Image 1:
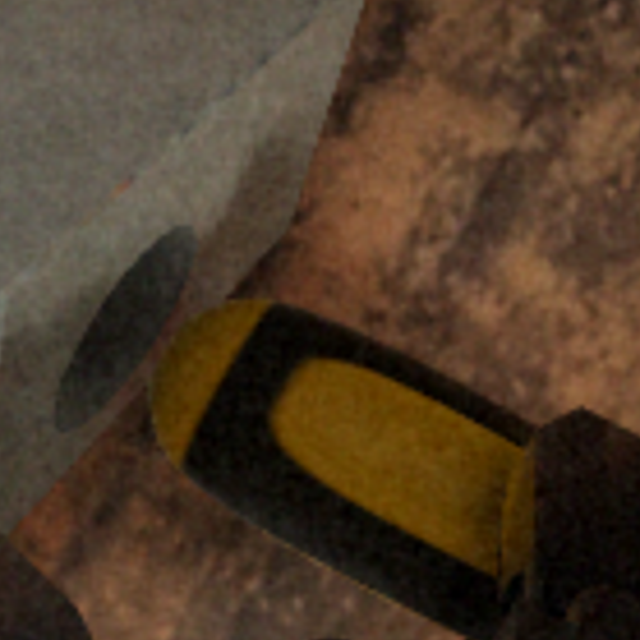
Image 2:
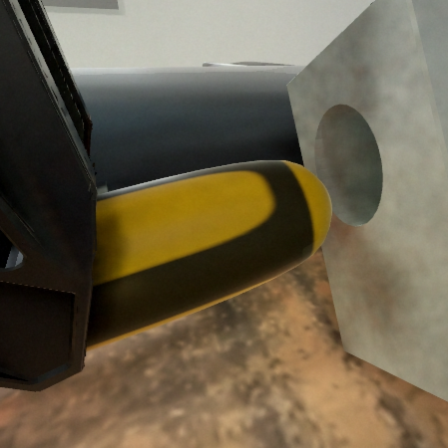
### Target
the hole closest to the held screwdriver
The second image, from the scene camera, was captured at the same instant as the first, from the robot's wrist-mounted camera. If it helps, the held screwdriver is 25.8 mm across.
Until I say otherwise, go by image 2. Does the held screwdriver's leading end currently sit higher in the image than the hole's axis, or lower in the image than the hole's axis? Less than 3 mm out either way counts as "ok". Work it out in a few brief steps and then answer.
Leading end at (324,199), hole at (344,166)
Gap along the axis ≈ 2.3 mm
Pushed straight in, it lands at (333,197)
Its miss has a component of 28.1 px toward the bottom of the picture
Scale that way ≈ 4.45 px/mm
Offset = 28.1 / 4.45 = 6.3 mm
Answer: Lower
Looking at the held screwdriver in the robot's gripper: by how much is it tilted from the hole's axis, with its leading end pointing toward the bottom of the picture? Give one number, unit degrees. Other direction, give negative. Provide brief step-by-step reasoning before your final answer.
Leading end at (324,199)
30 mm back along its center line: (191,240)
If it were straight, that would be at (188,228)
The difference has a component of 12.1 px toward the bottom of the picture
At about 5.2 px/mm, that's 12.1 / 5.2 = 2.3 mm
Its tail end leans asin(2.3 / 30) = 4° that way, so its leading end points toward the top of the picture
Answer: -4
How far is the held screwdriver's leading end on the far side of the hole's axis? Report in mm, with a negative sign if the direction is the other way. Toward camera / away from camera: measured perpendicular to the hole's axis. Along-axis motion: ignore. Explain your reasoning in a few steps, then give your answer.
Image 2: leading end at (324,199), hole at (344,166)
Image 1: leading end at (163,349), hole at (128,328)
Let g be the gap along the axis, d the offset away from image 2's camera, and s the offset downward in image 2
s ≈ 6.3 mm
In image 2 it looks 5.8 mm out along the axis: 0.85 g + 0.53 d - 0.02 s = 5.8
In image 1 it looks 0.0 mm across the axis (down is positive): 0.64 d - 0.76 s = 0.0
Solving: g = 2.3 mm, d = 7.5 mm
Answer: +7.5
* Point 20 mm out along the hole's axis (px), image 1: (280,418)
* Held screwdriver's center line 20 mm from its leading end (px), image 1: (313,430)
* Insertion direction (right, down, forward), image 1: [-0.87, -0.48, 0.12]
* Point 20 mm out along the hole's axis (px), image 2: (256,181)
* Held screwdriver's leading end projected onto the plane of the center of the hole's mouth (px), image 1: (147,339)
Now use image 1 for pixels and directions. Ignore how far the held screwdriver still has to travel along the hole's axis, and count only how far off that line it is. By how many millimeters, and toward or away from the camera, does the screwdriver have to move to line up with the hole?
9.8 mm toward the camera.
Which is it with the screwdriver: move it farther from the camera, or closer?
Move it closer to the camera, 9.8 mm.
